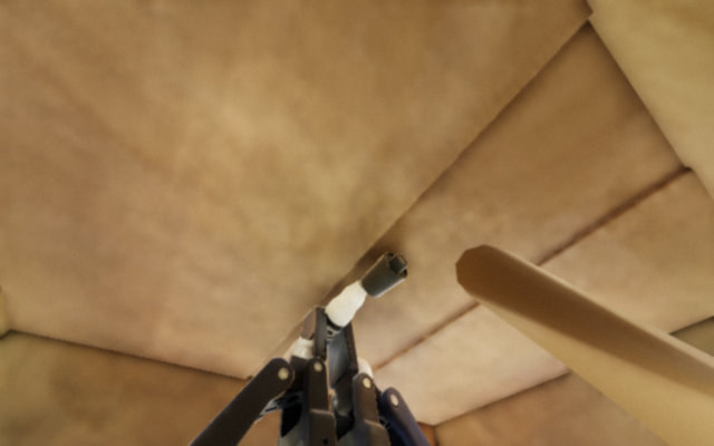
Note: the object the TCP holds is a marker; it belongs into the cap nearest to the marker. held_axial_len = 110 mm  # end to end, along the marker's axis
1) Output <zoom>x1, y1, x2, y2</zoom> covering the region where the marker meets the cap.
<zoom>310, 240, 430, 360</zoom>
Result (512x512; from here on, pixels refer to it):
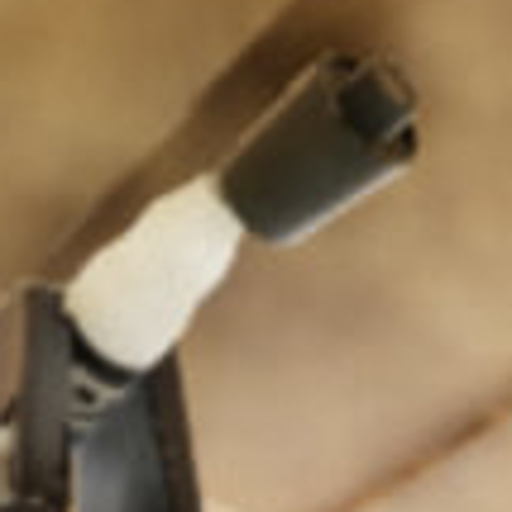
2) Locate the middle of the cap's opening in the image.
(260, 197)
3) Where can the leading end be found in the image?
(228, 193)
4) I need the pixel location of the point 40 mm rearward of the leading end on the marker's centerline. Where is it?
(75, 363)
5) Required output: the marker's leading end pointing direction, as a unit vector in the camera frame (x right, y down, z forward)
[0.59, -0.75, -0.29]
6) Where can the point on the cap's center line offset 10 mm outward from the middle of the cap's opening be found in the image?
(217, 233)
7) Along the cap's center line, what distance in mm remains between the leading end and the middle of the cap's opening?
2.7 mm
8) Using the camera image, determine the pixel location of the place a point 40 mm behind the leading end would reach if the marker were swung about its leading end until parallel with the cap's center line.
(73, 325)
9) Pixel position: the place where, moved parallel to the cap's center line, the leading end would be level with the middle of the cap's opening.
(240, 183)
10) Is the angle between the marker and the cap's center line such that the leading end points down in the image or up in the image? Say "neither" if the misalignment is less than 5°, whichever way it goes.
Up
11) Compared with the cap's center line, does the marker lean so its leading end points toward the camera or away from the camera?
Away
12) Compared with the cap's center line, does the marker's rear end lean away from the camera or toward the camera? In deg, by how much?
Toward, 7°
